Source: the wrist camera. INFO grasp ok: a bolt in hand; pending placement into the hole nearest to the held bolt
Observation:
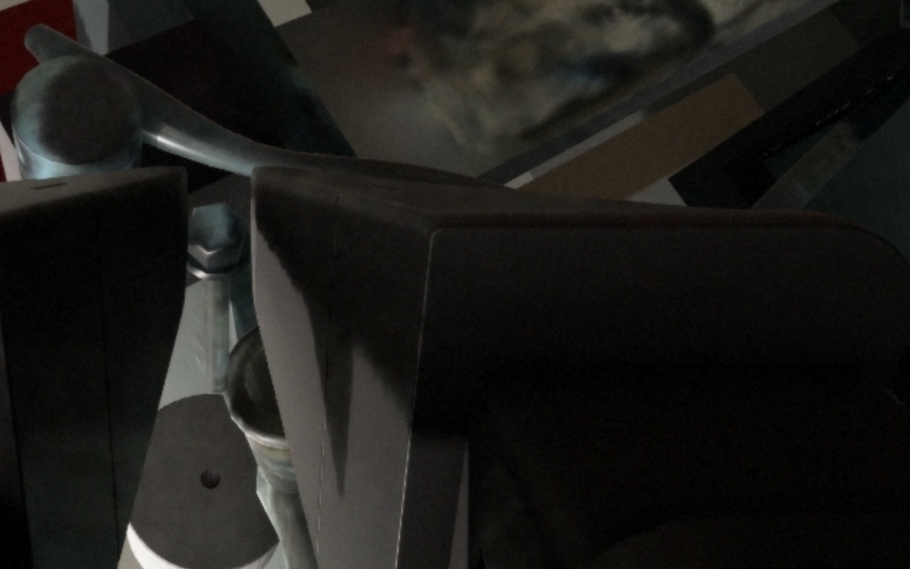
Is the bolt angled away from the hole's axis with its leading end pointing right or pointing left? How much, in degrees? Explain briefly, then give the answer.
Leading end at (217, 383)
50 mm back along its center line: (216, 261)
If it were straight, that would be at (234, 262)
The difference has a component of 18.3 px left
At about 6.89 px/mm, that's 18.3 / 6.89 = 2.7 mm
Its tail end leans asin(2.7 / 50) = 3° that way, so its leading end points right
=> 3° right
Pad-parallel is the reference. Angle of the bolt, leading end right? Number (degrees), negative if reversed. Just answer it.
0
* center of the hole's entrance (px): (210, 479)
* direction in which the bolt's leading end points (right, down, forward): [-0.04, 0.52, 0.86]
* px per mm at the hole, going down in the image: 3.9
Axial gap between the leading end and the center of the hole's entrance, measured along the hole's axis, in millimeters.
Hard to tell when looking along the axis: roughly 53 to 79 mm. A look from the side would settle it.
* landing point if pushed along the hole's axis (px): (203, 480)
